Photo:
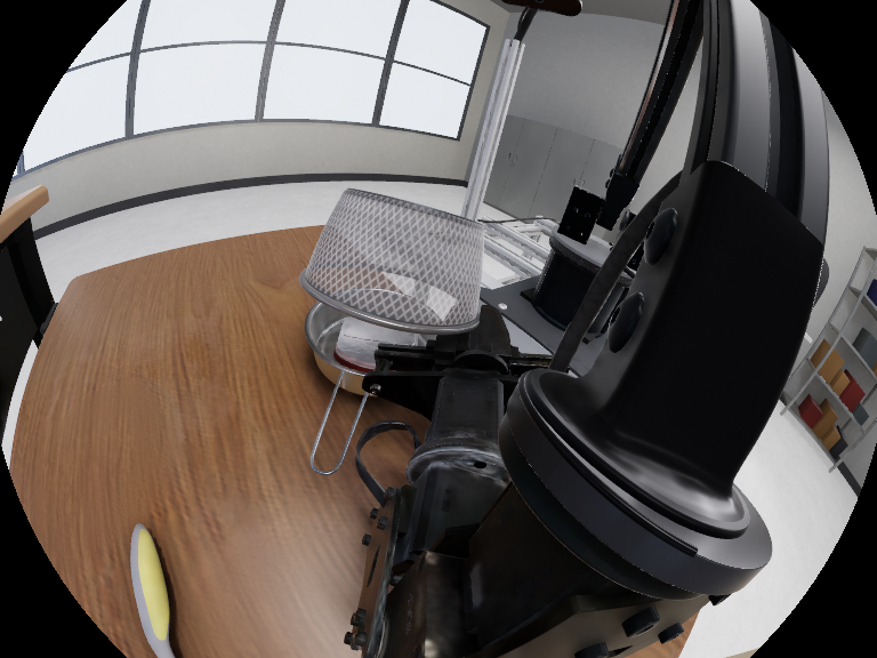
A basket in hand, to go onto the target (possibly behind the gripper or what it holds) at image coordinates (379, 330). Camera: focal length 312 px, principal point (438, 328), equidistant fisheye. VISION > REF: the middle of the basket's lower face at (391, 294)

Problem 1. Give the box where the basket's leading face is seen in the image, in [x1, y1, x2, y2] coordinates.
[298, 267, 478, 337]
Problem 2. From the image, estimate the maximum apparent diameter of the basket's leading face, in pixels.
184 px
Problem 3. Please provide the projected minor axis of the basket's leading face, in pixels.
55 px
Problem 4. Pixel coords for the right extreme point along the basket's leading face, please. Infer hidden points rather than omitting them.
(477, 316)
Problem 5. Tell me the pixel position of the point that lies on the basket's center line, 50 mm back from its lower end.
(413, 214)
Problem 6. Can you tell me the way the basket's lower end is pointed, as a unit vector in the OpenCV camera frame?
[-0.28, 0.90, 0.34]
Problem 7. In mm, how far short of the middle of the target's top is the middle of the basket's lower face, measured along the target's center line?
32.2 mm
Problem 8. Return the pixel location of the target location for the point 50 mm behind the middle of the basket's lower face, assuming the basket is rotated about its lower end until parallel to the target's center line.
(405, 215)
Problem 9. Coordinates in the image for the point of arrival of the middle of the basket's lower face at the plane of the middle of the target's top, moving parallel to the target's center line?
(384, 335)
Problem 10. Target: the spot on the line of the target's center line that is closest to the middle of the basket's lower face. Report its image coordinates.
(385, 289)
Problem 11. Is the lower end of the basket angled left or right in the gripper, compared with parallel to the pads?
left
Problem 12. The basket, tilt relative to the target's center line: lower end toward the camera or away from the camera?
toward
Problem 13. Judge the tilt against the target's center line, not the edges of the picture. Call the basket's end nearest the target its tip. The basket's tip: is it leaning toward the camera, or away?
toward
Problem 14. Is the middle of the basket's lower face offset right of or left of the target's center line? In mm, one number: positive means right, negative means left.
3.9
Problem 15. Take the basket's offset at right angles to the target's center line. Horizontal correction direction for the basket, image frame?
left
